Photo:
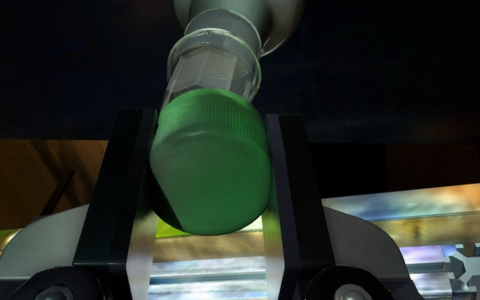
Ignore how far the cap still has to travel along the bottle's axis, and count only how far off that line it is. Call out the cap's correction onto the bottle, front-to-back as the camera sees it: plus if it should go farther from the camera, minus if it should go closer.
+1.2 mm

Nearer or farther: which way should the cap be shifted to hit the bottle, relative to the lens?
Farther

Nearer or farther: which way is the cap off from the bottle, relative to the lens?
Nearer

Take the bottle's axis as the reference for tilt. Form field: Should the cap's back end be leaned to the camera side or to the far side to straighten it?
The back end should be leaned 14.1° to the far side.

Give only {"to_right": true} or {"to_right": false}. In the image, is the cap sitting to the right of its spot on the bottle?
{"to_right": true}

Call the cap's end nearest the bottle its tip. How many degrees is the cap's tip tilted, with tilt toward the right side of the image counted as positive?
-6.3°
